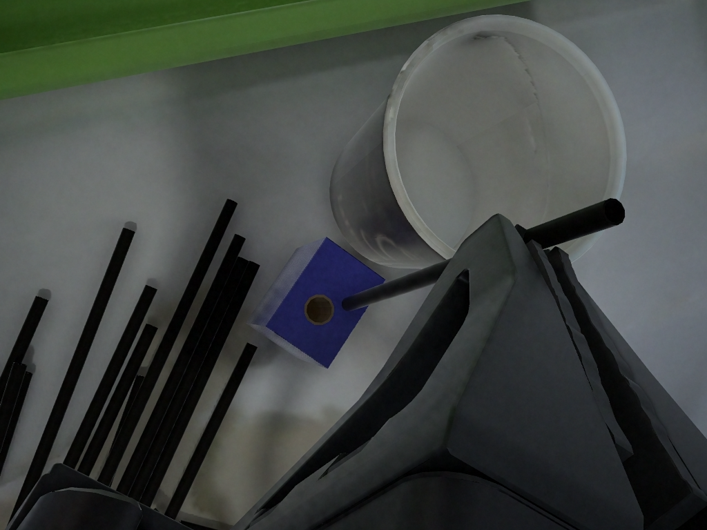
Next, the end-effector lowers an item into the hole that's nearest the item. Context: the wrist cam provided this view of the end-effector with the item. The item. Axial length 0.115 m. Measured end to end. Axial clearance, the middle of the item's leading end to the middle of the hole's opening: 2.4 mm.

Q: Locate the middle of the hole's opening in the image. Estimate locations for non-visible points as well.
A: [319, 309]

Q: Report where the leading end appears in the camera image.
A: [348, 304]

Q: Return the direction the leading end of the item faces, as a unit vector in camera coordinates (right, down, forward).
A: [-0.36, 0.17, 0.92]

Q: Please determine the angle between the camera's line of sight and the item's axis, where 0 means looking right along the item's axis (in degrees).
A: 22°

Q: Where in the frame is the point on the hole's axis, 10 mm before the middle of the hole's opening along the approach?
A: [327, 309]

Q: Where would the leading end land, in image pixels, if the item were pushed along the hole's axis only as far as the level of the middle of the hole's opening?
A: [346, 304]

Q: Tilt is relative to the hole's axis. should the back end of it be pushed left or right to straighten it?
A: left

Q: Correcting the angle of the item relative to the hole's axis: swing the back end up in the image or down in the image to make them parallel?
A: down

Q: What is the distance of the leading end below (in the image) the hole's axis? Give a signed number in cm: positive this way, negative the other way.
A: -0.16

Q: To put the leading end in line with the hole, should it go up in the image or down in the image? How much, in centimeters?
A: down, 0.16 cm

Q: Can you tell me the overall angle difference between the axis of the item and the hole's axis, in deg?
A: 9°
